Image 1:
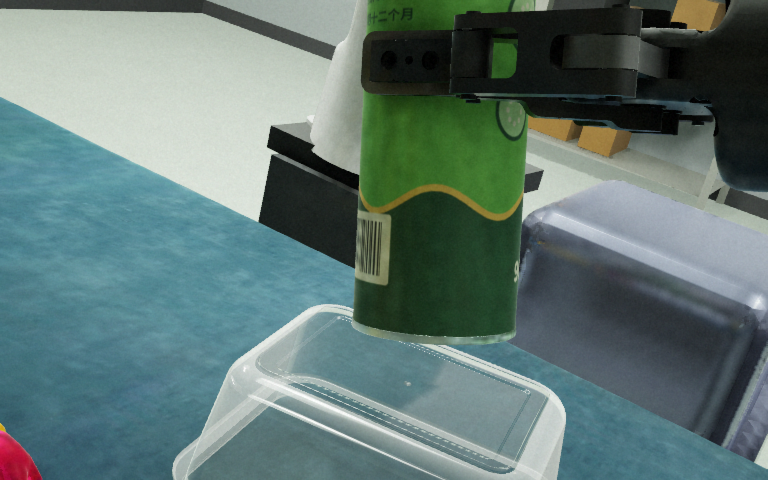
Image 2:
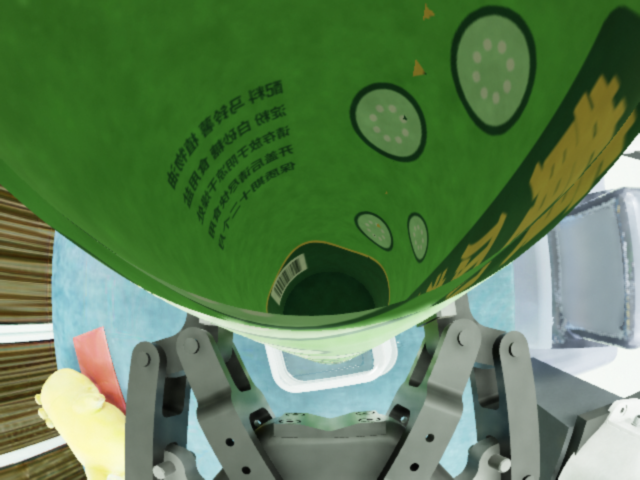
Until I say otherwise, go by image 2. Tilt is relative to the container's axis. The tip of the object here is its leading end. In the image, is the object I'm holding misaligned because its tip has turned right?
No
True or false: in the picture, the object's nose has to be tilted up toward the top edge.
True
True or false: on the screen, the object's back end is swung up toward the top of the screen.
True
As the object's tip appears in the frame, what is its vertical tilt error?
Tip tilted down
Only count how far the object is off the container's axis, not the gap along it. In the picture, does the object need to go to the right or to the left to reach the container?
It needs to go to the left.
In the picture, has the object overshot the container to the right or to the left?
It has overshot to the right.
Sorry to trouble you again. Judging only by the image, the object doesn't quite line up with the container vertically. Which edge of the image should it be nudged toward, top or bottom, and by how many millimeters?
Bottom, 2.5 mm
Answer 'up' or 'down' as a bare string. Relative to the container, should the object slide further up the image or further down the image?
down
